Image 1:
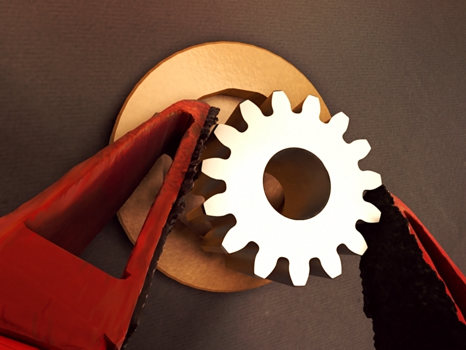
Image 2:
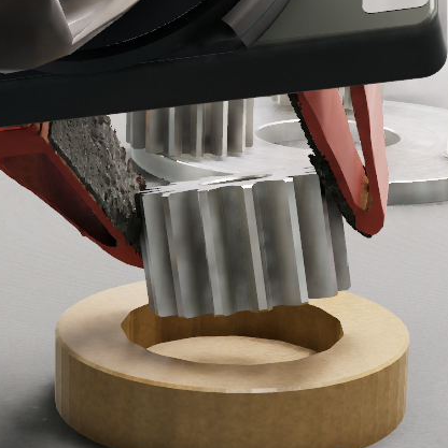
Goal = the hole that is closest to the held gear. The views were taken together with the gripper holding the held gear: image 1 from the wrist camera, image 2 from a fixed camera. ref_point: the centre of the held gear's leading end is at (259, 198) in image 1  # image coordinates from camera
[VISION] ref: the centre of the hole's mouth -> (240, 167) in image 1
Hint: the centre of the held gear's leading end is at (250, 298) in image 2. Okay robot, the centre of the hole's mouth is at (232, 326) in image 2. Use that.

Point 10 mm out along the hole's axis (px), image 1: (254, 167)
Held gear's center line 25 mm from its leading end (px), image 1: (297, 183)
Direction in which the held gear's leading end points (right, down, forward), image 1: [-0.25, 0.19, 0.95]
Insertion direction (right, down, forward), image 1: [-0.37, -0.01, 0.93]
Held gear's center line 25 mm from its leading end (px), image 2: (235, 180)
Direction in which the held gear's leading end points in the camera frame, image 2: [0.13, 0.99, 0.10]
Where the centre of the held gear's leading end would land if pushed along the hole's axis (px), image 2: (249, 339)
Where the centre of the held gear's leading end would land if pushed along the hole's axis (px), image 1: (246, 195)

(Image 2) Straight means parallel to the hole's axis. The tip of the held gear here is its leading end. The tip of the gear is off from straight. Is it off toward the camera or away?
toward

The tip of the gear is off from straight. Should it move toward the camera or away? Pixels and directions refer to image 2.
away

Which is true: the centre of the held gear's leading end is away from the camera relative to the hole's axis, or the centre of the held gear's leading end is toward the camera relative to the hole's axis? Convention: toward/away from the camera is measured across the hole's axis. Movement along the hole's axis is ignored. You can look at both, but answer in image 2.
Toward

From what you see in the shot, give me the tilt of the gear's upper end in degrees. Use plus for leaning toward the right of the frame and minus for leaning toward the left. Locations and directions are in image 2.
-9°

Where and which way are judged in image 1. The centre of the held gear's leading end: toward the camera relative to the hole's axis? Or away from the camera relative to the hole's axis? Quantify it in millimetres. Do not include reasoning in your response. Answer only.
Away, 3 mm

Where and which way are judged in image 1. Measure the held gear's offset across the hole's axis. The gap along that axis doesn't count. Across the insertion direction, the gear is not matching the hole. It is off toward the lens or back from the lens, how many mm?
Back from the lens, 3 mm.
